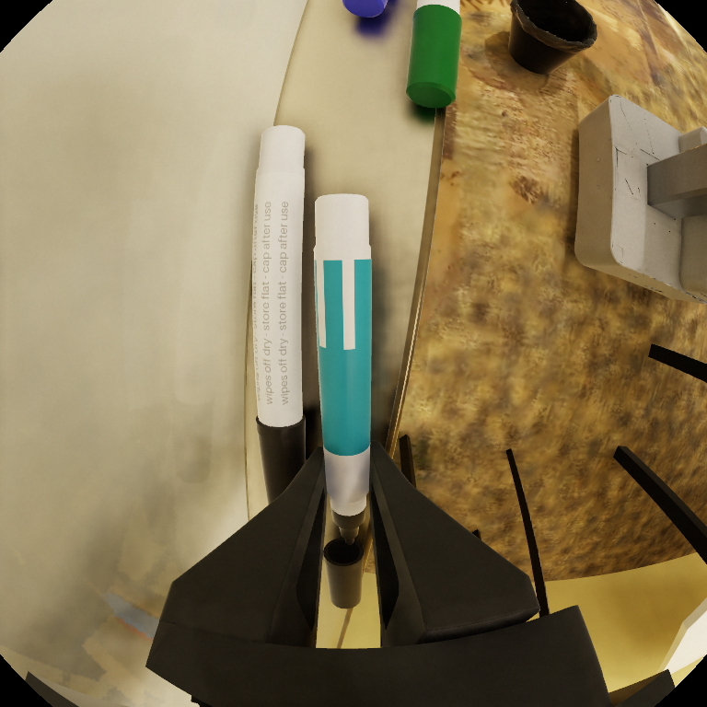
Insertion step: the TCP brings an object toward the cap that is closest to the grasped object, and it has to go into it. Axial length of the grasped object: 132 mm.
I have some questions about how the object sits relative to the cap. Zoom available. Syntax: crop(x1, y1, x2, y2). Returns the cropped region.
crop(300, 480, 400, 580)
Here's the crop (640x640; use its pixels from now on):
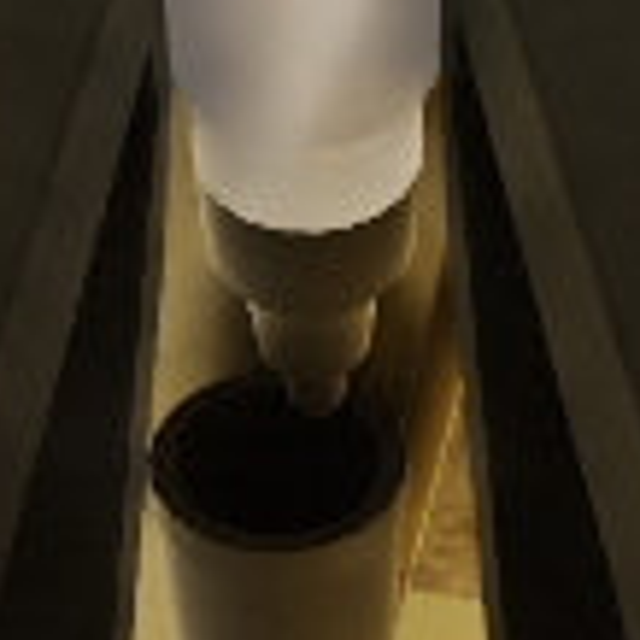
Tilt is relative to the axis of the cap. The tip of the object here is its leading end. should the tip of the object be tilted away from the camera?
no
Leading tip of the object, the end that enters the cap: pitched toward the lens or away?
Away
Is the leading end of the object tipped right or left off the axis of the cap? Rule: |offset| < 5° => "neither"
neither
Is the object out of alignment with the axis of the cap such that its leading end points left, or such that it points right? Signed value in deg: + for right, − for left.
0
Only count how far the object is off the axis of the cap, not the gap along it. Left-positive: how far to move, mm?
2.8 mm
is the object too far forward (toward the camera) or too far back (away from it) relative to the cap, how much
too far back, 2.1 mm
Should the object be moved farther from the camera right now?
No
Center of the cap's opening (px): (277, 457)
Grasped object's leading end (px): (316, 409)
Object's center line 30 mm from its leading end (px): (306, 115)
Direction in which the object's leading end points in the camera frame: [0.01, 0.94, 0.33]
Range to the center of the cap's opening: 14.8 cm
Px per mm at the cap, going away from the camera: 10.4
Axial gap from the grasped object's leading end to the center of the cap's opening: 2.8 mm
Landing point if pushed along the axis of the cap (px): (316, 435)
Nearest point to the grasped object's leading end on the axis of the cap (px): (276, 432)
